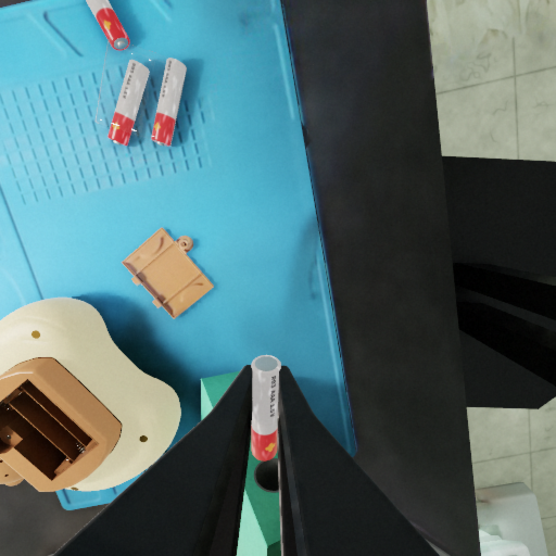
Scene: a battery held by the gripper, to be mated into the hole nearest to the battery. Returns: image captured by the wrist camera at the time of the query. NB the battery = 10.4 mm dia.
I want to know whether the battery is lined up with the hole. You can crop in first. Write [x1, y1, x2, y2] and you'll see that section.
[180, 370, 360, 550]
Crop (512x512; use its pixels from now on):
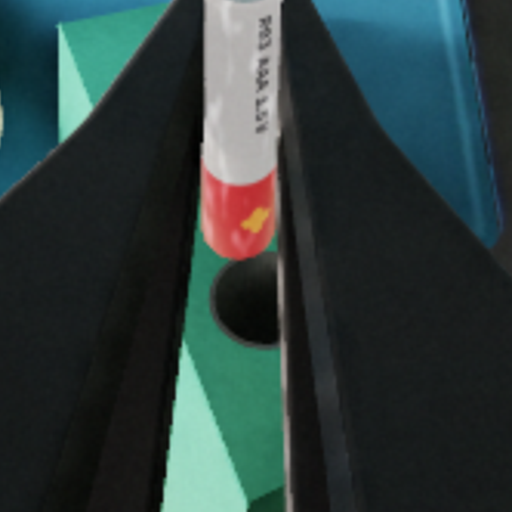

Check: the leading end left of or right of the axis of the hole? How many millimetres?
left, 4.2 mm

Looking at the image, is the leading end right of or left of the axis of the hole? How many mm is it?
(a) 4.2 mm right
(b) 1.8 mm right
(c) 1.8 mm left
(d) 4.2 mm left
d

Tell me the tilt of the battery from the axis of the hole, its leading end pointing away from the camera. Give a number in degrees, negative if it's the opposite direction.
11

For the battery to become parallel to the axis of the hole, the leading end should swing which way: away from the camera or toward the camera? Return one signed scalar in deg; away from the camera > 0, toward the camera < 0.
-11

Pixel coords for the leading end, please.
[238, 231]

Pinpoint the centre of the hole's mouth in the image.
[265, 296]

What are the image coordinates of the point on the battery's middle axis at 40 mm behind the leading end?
[243, 5]

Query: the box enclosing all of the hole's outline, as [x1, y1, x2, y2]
[214, 255, 315, 344]

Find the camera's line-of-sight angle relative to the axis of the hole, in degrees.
44°

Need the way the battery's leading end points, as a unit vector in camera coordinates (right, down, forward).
[-0.03, 0.93, 0.38]

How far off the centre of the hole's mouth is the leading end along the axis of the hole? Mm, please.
10.6 mm

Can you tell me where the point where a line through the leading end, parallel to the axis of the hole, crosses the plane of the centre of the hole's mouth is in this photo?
[236, 294]

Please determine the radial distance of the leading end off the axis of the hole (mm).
4.2 mm
